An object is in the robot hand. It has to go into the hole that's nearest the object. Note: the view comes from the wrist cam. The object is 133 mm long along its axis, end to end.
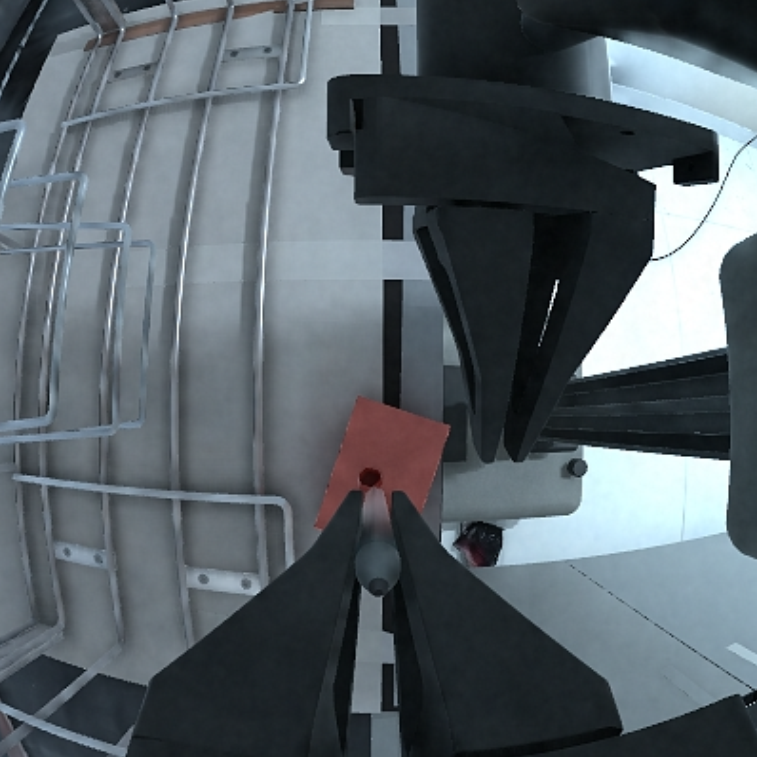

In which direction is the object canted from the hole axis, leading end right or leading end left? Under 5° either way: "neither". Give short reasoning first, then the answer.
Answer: Leading end at [375, 497]
50 mm back along its center line: [375, 513]
If it were straight, that would be at [378, 524]
The difference has a component of 2.2 px left
At about 3.08 px/mm, that's 2.2 / 3.08 = 0.7 mm
Its rear end leans asin(0.7 / 50) = 1° that way, so its leading end points right
Answer: neither

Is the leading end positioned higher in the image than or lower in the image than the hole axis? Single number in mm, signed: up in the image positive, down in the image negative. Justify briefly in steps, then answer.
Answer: Leading end at [375, 497], hole at [369, 480]
Gap along the axis ≈ 9.3 mm
Pushed straight in, it lands at [374, 493]
Its miss has a component of 13.1 px down in the image
Scale that way ≈ 2.15 px/mm
Offset = 13.1 / 2.15 = 6.1 mm
Answer: -6.1

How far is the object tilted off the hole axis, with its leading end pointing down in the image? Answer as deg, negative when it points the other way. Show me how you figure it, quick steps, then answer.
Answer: Leading end at [375, 497]
50 mm back along its center line: [375, 513]
If it were straight, that would be at [378, 524]
The difference has a component of 10.6 px up in the image
At about 2.95 px/mm, that's 10.6 / 2.95 = 3.6 mm
Its rear end leans asin(3.6 / 50) = 4° that way, so its leading end points down in the image
Answer: +4
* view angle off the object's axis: 6°
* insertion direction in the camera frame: [-0.01, 0.10, 0.99]
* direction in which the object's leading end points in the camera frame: [0.01, 0.17, 0.98]
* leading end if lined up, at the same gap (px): [369, 483]
